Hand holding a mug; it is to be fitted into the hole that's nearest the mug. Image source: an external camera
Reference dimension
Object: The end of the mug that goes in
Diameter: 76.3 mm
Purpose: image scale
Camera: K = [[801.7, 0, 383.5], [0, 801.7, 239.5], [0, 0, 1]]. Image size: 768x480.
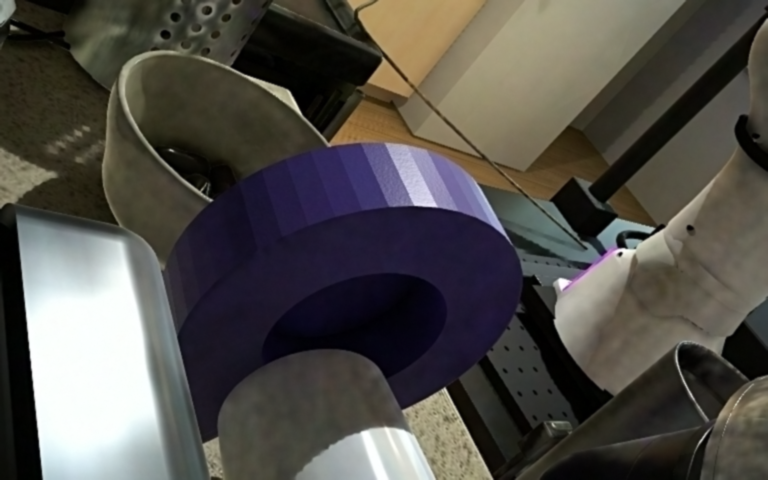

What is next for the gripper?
Swing the mug's tail end 3.3 degrees away from the viewer, pivoting on its leading end. Move the mug 30 mm to the right and 18 mm toward the viewer. Then guide it straight in.
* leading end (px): (301, 400)
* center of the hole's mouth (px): (356, 338)
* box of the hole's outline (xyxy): [261, 273, 447, 394]
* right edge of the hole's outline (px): (447, 308)
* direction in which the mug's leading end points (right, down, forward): [-0.31, -0.67, 0.68]
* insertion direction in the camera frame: [-0.30, -0.71, 0.63]
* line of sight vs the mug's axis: 56.0 degrees
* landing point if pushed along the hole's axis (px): (296, 383)
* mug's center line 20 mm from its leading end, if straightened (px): (313, 442)
